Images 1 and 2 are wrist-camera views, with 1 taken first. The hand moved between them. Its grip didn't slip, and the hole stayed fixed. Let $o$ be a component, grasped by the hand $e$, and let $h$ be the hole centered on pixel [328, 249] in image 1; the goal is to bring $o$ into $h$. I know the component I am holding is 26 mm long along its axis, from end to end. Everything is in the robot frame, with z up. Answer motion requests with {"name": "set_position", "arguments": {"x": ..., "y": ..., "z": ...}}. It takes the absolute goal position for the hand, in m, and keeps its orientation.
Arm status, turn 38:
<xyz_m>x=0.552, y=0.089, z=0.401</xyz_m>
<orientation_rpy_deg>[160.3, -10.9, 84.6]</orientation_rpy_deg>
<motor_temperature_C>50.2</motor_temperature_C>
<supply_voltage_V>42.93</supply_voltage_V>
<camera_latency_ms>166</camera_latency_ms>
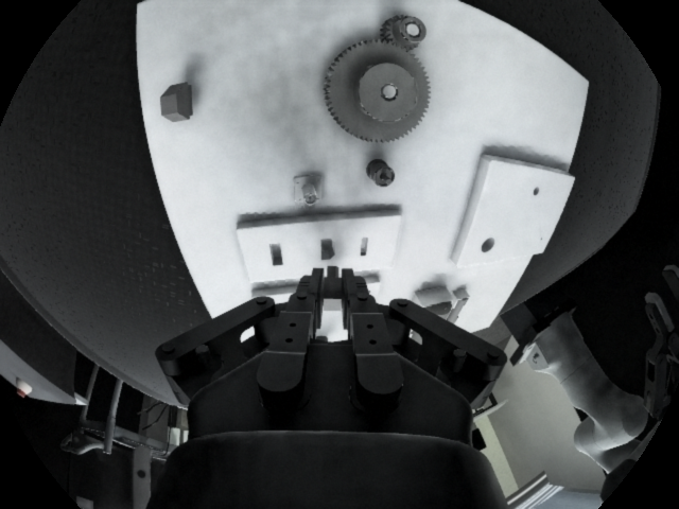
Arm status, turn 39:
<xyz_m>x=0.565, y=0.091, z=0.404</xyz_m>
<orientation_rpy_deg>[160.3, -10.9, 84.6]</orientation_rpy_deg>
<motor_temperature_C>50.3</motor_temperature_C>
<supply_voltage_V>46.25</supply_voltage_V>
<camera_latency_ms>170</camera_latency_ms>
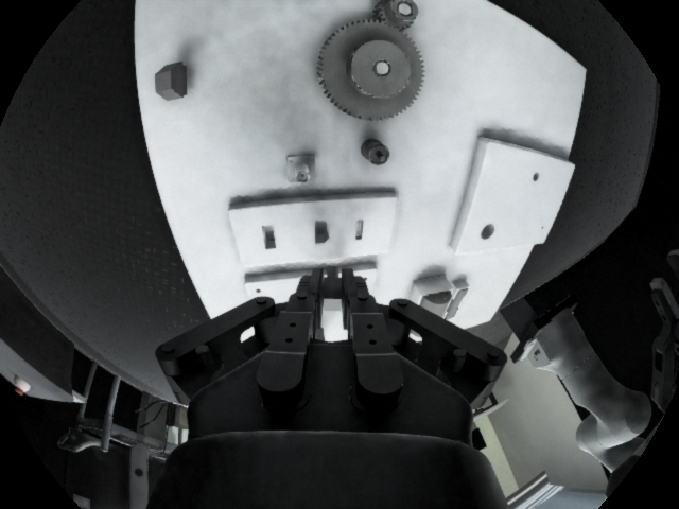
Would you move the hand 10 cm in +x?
{"name": "set_position", "arguments": {"x": 0.665, "y": 0.091, "z": 0.404}}
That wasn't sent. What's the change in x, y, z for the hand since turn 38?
x=0.013, y=0.002, z=0.003
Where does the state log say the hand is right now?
x=0.565, y=0.091, z=0.404
